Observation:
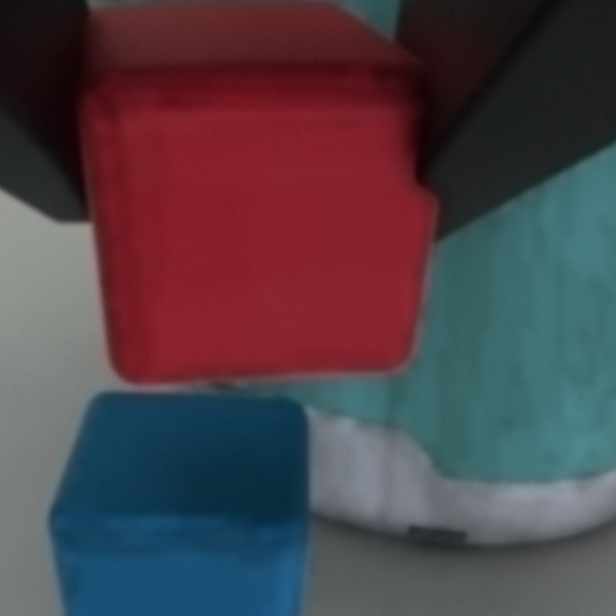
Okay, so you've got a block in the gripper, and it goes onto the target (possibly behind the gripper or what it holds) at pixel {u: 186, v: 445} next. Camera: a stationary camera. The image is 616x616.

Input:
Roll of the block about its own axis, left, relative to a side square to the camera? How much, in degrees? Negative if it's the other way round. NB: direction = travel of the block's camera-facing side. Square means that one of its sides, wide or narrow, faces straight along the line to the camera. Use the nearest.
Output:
-10.9

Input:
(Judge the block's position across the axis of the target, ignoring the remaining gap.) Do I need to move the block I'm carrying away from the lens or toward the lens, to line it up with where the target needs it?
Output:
I need to move it away from the lens.

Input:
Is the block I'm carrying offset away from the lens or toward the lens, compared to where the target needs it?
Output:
It's offset toward the lens.

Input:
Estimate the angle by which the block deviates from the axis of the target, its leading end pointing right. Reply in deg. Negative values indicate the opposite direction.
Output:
-1.3

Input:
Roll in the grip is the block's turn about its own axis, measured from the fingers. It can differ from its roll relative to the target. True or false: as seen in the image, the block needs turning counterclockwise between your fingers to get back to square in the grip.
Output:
False

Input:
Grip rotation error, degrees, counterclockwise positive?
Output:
+13.8°

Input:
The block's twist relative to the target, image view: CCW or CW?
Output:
CCW

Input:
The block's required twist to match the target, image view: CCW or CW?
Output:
CW

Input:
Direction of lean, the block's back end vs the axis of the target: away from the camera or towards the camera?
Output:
Towards

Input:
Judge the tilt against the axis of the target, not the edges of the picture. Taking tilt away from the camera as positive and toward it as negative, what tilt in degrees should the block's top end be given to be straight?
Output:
+7.0°

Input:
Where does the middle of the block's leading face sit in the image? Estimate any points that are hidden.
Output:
[240, 305]

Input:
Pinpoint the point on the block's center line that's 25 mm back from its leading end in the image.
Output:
[237, 37]

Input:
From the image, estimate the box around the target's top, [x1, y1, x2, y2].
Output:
[43, 384, 305, 526]

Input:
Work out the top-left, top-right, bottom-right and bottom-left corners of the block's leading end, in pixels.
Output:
[97, 249], [332, 236], [413, 384], [116, 401]

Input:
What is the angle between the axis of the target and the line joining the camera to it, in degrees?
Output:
55.7°

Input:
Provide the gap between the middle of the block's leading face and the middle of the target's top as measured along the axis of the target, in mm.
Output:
18.0 mm

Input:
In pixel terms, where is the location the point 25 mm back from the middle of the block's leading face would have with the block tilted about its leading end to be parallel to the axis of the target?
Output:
[227, 31]

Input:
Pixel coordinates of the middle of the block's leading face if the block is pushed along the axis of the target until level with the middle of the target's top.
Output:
[241, 464]
